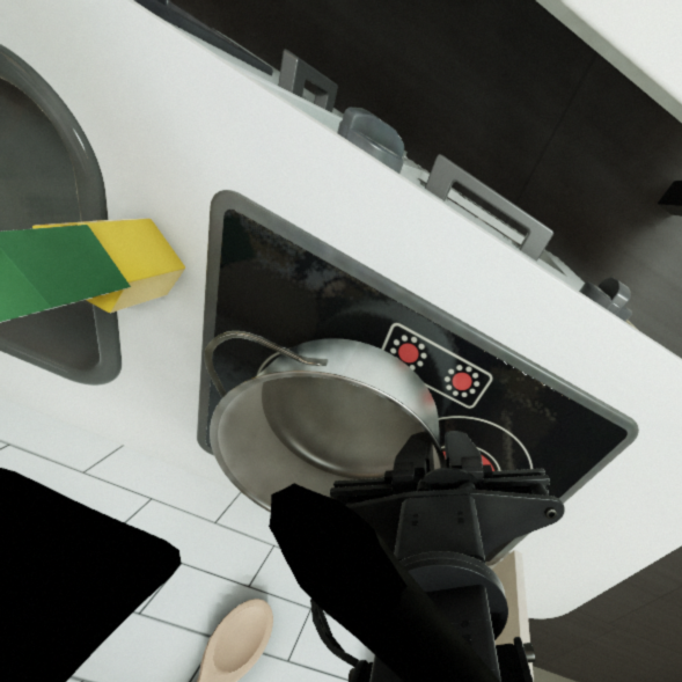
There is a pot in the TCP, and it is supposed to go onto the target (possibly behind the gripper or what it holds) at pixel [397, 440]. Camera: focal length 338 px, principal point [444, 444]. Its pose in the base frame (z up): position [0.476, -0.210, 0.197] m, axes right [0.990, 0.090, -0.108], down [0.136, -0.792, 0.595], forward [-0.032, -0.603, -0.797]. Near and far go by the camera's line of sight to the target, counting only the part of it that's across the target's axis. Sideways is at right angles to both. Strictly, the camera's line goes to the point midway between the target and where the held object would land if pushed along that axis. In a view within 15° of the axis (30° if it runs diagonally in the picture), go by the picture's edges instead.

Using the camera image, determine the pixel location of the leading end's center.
[354, 413]
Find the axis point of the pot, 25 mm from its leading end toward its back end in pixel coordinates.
[345, 439]
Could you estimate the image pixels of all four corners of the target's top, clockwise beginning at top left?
[224, 203], [631, 433], [487, 563], [204, 446]
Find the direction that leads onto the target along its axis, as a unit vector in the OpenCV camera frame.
[0.11, -0.59, 0.80]
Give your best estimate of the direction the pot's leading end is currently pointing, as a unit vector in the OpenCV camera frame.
[0.03, -0.67, 0.74]
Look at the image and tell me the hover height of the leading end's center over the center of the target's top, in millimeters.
13.7
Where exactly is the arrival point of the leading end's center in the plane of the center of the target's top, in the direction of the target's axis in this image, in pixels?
[361, 402]
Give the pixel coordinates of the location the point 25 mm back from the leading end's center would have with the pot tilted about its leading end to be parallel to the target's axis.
[341, 435]
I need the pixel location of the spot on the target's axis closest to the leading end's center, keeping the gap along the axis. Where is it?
[392, 451]
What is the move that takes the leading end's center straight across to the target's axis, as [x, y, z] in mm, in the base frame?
[24.5, -27.3, 0.0]
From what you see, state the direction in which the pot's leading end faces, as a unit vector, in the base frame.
[-0.09, 0.09, -0.99]
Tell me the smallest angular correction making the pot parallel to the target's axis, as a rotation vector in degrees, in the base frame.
[-5, -5, 0]
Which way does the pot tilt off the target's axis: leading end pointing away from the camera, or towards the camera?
towards
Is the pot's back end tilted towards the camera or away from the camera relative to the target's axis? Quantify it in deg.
3° away
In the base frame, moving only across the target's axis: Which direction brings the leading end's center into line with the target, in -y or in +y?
-y
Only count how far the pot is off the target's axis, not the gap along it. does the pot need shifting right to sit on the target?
yes
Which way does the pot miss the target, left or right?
left
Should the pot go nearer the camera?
No
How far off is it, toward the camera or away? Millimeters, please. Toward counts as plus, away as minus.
+16.1 mm
